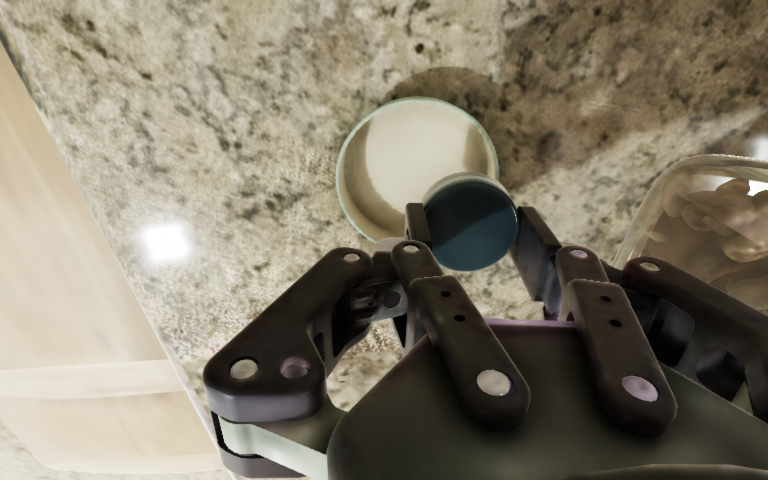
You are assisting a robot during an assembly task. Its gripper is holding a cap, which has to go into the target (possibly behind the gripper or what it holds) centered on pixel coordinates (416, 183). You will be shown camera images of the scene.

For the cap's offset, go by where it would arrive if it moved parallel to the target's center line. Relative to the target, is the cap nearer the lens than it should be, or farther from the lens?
Farther

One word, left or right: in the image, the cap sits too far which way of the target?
right

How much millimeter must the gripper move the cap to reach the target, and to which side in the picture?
16.8 mm to the left
